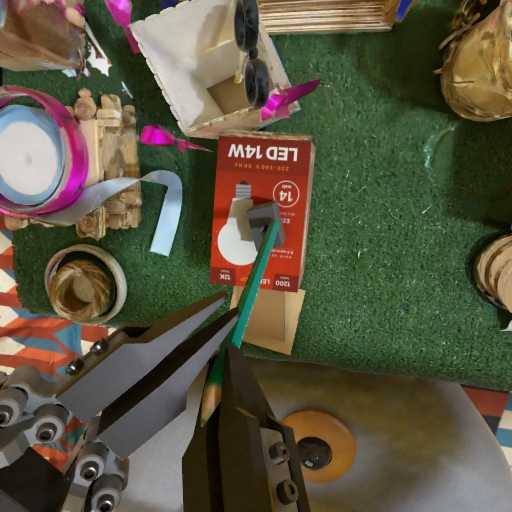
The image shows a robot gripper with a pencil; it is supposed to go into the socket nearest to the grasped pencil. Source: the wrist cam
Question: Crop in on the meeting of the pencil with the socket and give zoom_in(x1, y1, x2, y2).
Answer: zoom_in(220, 160, 320, 260)
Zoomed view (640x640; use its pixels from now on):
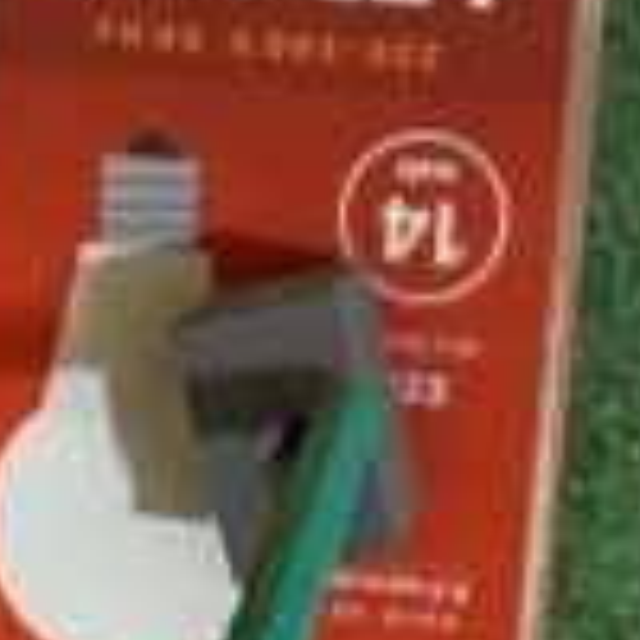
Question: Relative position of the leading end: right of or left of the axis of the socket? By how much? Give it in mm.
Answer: right, 6.7 mm
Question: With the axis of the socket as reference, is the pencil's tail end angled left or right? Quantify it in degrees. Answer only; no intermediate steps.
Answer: 0°
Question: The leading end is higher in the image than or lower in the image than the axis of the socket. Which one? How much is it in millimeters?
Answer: higher, 6.8 mm
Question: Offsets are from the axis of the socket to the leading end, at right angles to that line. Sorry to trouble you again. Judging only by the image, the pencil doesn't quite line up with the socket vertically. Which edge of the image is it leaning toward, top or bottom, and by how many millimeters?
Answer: Top, 6.8 mm
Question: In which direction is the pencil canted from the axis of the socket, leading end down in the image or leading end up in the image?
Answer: up
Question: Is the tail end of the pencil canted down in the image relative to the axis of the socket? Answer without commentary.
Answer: yes
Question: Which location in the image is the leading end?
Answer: [347, 414]
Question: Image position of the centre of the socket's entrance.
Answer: [296, 461]
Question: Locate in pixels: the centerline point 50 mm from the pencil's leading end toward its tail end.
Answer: [278, 606]
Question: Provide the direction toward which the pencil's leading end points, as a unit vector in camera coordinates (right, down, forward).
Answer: [0.17, -0.42, 0.89]
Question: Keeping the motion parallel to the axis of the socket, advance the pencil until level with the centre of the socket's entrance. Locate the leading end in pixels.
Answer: [356, 402]
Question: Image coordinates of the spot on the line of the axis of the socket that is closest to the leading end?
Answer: [286, 473]
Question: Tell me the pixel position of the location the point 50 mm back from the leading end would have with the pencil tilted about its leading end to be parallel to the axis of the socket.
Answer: [273, 512]
